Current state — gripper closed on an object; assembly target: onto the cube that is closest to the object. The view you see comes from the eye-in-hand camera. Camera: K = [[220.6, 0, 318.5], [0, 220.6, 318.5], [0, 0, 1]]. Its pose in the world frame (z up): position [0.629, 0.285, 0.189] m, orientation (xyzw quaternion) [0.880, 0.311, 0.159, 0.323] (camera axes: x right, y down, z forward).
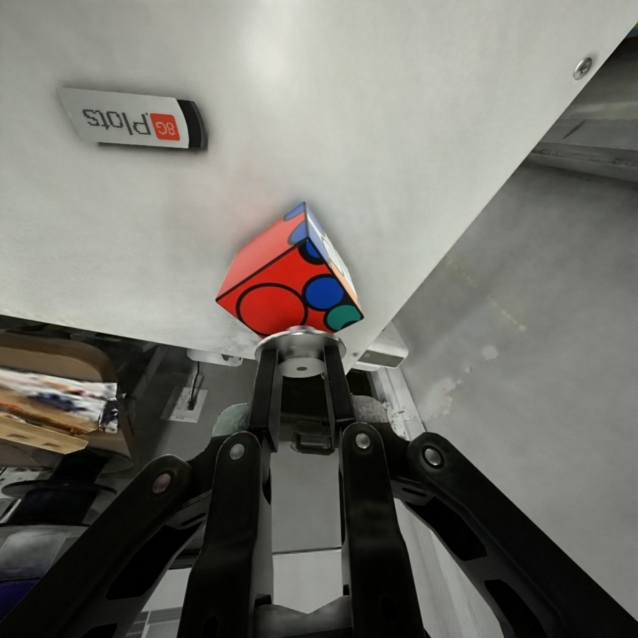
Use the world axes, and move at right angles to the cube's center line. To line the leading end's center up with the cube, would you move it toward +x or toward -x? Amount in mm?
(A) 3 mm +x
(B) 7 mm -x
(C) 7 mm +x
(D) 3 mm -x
B
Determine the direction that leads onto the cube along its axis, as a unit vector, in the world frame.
[0.00, 0.00, -1.00]
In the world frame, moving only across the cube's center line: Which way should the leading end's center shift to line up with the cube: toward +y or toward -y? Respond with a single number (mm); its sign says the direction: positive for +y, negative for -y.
5
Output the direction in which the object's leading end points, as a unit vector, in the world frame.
[-0.16, 0.18, -0.97]
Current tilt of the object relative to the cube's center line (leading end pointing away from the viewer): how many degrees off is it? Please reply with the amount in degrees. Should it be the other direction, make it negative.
-14
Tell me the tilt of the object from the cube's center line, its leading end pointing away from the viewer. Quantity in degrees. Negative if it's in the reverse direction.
-14
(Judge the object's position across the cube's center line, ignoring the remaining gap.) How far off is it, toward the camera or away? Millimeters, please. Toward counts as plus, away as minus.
-8 mm
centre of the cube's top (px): [294, 311]
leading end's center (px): [300, 335]
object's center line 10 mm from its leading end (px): [301, 353]
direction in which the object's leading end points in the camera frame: [-0.08, -0.83, 0.56]
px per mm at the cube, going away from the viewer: 1.5
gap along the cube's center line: 10 mm
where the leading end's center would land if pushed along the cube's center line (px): [300, 322]
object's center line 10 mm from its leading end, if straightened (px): [301, 350]
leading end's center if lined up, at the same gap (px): [294, 324]
